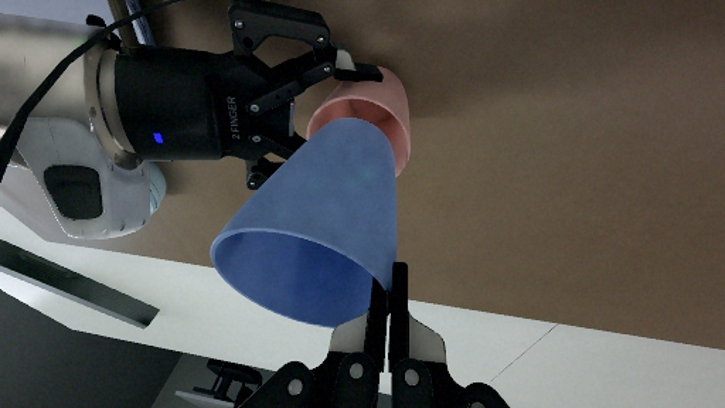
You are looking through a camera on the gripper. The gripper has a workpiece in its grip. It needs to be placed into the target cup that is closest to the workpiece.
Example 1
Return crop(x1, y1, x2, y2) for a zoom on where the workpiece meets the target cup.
crop(200, 40, 490, 330)
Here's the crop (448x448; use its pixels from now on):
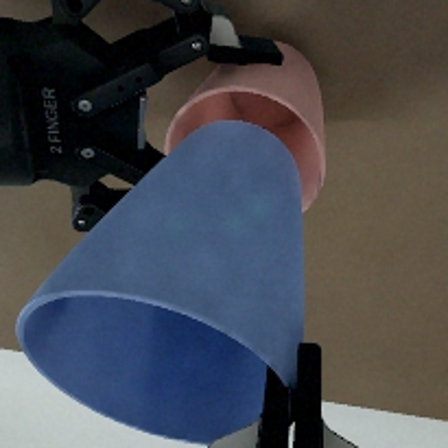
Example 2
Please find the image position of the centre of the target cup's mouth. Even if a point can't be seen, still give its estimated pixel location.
(243, 166)
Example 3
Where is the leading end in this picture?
(239, 174)
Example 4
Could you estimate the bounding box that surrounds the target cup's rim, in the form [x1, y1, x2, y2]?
[169, 91, 320, 225]
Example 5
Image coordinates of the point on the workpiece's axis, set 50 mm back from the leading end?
(209, 249)
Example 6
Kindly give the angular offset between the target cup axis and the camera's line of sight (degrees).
34°
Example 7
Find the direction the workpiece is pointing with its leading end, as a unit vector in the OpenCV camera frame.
[0.21, -0.70, 0.69]
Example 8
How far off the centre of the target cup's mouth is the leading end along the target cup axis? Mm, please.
13.7 mm
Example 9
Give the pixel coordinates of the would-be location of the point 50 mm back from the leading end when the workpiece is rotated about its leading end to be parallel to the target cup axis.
(213, 247)
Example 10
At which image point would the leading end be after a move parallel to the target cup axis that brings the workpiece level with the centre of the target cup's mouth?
(244, 158)
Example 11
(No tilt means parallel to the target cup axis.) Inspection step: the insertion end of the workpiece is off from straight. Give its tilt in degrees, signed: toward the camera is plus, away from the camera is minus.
2°
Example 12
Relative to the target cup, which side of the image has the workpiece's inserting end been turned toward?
Right
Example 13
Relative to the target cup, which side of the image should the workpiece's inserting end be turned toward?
Left
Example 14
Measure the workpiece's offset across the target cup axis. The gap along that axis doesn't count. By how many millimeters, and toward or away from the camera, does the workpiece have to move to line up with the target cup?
4.6 mm away from the camera.
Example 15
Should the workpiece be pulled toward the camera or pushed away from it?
pushed
